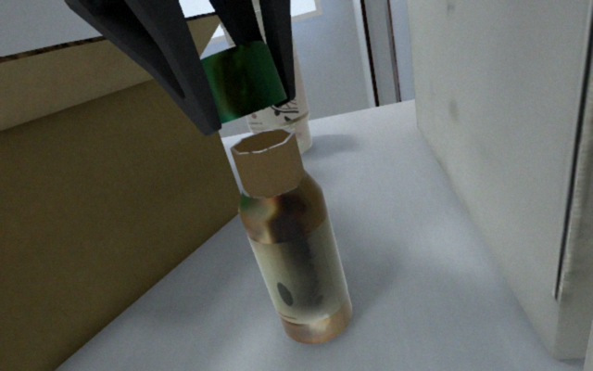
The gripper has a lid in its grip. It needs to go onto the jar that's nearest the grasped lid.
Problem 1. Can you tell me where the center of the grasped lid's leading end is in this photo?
(249, 112)
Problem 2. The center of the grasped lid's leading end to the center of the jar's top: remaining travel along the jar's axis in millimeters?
12 mm
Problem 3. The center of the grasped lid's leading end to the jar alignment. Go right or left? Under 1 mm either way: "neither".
Right
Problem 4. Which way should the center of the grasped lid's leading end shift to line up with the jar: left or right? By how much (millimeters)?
2 mm right
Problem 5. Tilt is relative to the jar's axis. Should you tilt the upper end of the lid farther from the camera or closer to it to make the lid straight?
closer
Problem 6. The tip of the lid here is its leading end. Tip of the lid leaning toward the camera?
Yes
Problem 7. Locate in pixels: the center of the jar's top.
(261, 140)
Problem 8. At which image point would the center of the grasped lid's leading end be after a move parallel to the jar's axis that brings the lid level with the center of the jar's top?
(257, 139)
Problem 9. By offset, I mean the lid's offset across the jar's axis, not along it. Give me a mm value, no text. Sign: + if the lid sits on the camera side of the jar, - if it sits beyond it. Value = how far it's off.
-3
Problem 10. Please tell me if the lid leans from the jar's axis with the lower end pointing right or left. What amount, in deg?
4° right
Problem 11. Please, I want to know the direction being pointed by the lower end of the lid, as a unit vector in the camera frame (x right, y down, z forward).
[0.33, 0.90, 0.28]
